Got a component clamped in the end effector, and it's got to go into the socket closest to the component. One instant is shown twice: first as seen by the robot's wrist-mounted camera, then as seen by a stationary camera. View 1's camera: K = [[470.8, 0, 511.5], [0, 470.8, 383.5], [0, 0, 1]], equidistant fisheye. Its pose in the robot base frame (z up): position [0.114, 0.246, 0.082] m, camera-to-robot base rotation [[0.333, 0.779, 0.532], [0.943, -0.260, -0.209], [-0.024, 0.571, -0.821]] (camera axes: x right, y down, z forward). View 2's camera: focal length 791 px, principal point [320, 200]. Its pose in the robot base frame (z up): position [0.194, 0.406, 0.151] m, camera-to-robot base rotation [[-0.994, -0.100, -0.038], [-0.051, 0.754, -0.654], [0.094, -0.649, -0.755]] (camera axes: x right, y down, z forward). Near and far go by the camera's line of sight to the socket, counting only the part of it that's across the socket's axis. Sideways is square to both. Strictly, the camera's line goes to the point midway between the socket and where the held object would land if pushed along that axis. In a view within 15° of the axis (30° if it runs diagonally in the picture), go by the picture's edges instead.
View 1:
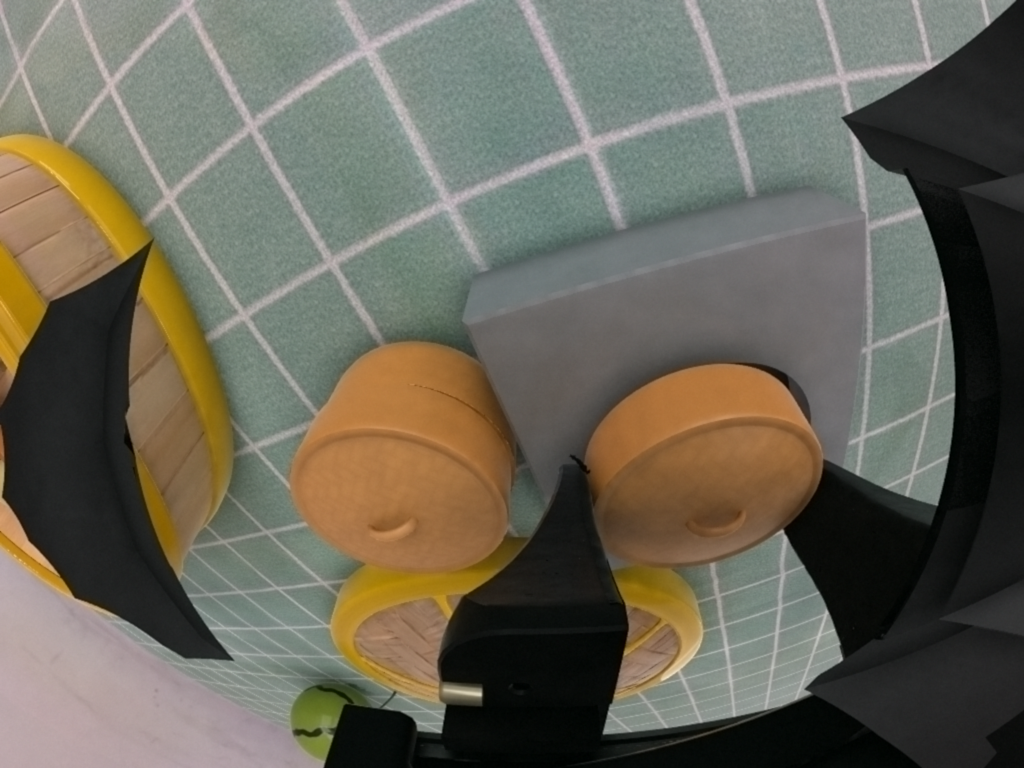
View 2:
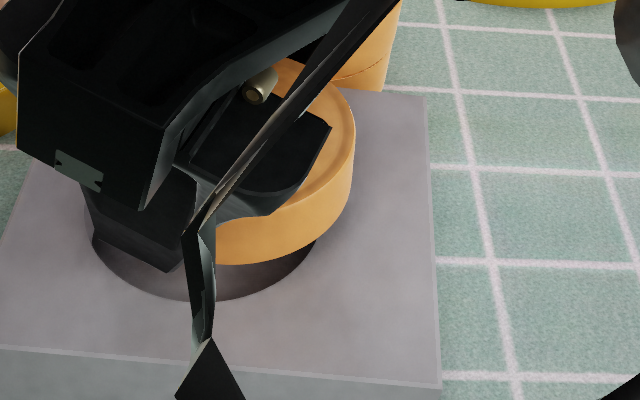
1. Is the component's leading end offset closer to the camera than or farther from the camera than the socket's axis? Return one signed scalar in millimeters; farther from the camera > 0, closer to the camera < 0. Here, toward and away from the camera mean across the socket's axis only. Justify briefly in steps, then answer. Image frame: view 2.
View 2: leading end at [236, 173], socket at [205, 203]
View 1: leading end at [695, 455], socket at [716, 454]
Let g be the gap along the axis, d the offset away from view 2's camera, and s the offset to the right in view 2
s ≈ 8.3 mm
In view 2 it looks 7.8 mm out along the axis: 0.65 g + 0.76 d - 0.02 s = 7.8
In view 1 it looks -5.3 mm across the axis (right is positive): -1.0 d + 0.1 s = -5.3
Solving: g = 5.1 mm, d = 6.1 mm
Final answer: +6.1
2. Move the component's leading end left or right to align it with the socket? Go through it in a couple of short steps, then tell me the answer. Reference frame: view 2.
Leading end at [236, 173], socket at [205, 203]
Gap along the axis ≈ 5.1 mm
Pushed straight in, it lands at [236, 186]
Its miss has a component of 30.9 px right
Scale that way ≈ 3.73 px/mm
Offset = 30.9 / 3.73 = 8.3 mm
Final answer: left
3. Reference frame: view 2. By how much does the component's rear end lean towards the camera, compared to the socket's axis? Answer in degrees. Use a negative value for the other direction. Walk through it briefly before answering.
Leading end at [236, 173]
10 mm back along its center line: [235, 146]
If it were straight, that would be at [237, 147]
The difference has a component of 0.8 px farther from the camera
At about 2.78 px/mm, that's 0.8 / 2.78 = 0.3 mm
Its rear end leans asin(0.3 / 10) = 2° that way, so its leading end points closer to the camera
Final answer: -2
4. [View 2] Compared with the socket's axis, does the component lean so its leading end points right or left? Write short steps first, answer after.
Leading end at [236, 173]
10 mm back along its center line: [235, 146]
If it were straight, that would be at [237, 147]
The difference has a component of 2.3 px left
At about 3.89 px/mm, that's 2.3 / 3.89 = 0.6 mm
Its rear end leans asin(0.6 / 10) = 3° that way, so its leading end points right
Final answer: right
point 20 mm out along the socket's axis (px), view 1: [737, 506]
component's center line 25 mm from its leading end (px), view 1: [719, 531]
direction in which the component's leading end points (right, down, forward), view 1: [0.02, -0.62, 0.78]
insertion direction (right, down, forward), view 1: [0.02, -0.57, 0.82]
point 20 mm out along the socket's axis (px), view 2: [204, 151]
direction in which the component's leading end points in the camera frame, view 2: [-0.03, 0.67, 0.74]
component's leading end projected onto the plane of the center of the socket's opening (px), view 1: [690, 442]
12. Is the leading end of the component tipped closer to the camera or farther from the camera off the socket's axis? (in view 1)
closer
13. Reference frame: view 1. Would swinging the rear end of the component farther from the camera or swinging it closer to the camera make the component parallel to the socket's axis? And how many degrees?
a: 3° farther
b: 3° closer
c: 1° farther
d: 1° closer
b
